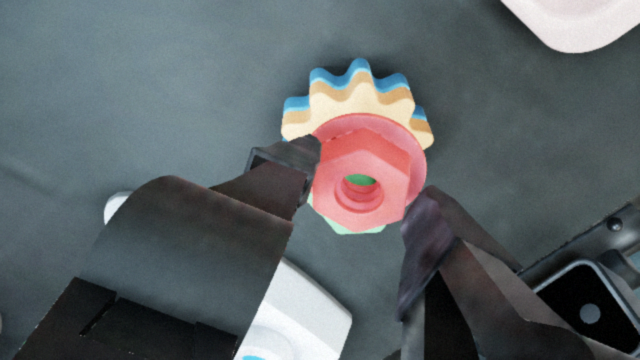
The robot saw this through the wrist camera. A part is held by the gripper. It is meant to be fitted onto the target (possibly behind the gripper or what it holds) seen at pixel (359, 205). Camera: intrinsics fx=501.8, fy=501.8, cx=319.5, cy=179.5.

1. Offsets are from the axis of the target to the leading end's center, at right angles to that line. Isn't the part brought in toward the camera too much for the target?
Yes
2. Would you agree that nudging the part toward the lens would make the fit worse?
Yes
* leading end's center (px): x=362, y=166
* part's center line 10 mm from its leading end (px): x=359, y=188
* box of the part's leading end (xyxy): [301, 111, 425, 213]
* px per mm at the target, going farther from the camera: 2.5
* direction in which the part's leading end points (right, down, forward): [0.15, -0.59, 0.79]
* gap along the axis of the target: 5.7 mm
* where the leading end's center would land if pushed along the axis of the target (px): x=361, y=155
